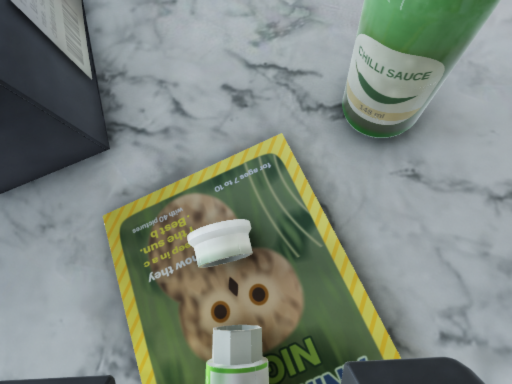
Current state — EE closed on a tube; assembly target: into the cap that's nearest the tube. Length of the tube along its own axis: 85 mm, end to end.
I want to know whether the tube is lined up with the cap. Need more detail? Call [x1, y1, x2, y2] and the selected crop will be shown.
[110, 164, 330, 384]
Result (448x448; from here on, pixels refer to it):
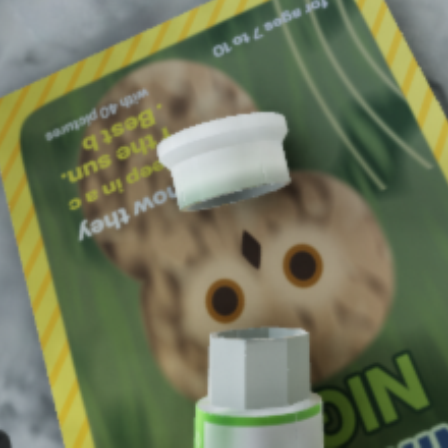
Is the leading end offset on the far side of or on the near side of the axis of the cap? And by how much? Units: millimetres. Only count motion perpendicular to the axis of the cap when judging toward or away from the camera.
Unclear from this view: somewhere between 8 mm to the near side and 14 mm to the far side. I'd look again from closer, or from another side.
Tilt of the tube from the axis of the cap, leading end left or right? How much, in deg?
13° right
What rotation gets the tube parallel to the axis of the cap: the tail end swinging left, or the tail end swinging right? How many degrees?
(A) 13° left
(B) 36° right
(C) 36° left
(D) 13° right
D
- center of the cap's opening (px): [236, 196]
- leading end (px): [258, 332]
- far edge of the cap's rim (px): [237, 201]
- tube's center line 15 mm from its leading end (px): [258, 405]
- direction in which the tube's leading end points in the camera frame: [-0.03, -0.94, 0.33]
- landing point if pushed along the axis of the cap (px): [229, 198]
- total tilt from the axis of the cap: 13°
